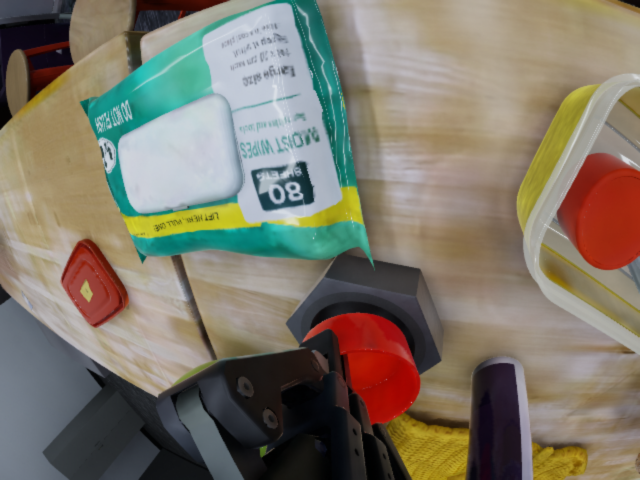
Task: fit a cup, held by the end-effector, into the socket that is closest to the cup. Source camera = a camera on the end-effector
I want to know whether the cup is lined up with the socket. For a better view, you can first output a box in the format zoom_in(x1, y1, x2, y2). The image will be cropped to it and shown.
zoom_in(260, 220, 440, 400)
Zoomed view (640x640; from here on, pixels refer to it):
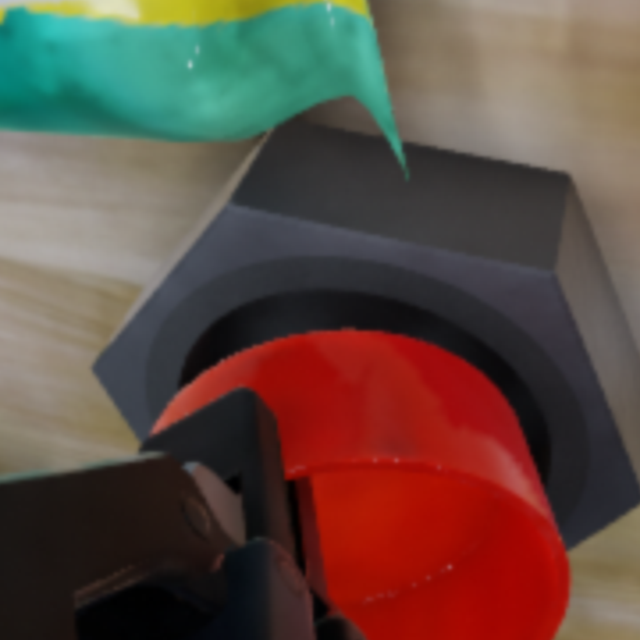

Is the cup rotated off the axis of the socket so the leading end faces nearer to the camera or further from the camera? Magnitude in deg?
9° further

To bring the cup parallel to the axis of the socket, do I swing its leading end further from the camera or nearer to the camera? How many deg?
9° nearer

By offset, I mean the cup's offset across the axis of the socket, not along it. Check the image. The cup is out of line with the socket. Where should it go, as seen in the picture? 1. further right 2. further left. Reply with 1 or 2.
1

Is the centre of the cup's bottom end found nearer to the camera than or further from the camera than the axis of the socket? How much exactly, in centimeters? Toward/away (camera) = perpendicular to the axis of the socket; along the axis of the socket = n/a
0.85 cm nearer

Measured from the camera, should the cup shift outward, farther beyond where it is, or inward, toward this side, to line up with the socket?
Outward
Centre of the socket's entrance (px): x=358, y=441
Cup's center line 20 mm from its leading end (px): x=341, y=557
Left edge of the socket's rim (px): x=179, y=377
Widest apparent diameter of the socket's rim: 382 px
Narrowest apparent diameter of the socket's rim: 260 px
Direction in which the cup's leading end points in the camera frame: [0.02, -0.38, 0.93]
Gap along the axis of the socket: 1.89 cm
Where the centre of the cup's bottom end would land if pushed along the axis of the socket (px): x=358, y=411
